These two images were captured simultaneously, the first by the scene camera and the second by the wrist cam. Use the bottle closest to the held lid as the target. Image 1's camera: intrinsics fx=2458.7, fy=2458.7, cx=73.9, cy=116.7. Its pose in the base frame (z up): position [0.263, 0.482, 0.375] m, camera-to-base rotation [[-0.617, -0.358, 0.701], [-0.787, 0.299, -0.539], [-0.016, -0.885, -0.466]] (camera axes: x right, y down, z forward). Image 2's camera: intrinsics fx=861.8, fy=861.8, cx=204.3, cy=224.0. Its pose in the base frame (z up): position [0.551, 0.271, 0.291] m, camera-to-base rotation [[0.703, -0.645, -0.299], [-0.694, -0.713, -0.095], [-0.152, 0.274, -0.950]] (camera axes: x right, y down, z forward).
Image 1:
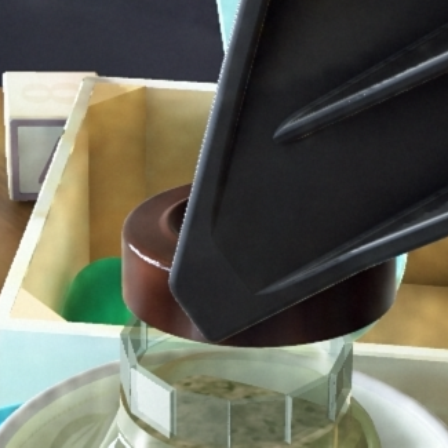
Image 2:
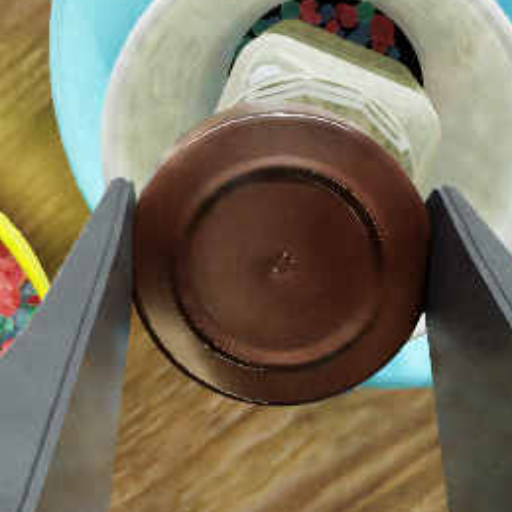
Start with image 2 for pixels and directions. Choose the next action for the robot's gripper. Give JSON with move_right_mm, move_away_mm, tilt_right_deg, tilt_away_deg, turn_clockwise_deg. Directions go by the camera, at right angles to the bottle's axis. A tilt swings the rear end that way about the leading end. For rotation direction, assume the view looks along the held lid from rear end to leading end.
{"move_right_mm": 2.9, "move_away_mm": -4.3, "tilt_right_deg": -8, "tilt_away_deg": 3, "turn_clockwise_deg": 0}
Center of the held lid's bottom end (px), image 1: (258, 290)
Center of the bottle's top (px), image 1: (236, 338)
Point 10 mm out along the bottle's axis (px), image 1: (237, 287)
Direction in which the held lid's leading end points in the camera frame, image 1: [0.03, 0.94, 0.34]
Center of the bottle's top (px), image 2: (301, 203)
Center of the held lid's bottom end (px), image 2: (274, 244)
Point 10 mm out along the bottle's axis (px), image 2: (298, 219)
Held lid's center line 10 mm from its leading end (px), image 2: (279, 263)
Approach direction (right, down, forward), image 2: [0.15, -0.27, 0.95]
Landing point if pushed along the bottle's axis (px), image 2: (279, 223)
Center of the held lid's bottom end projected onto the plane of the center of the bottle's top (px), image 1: (257, 351)
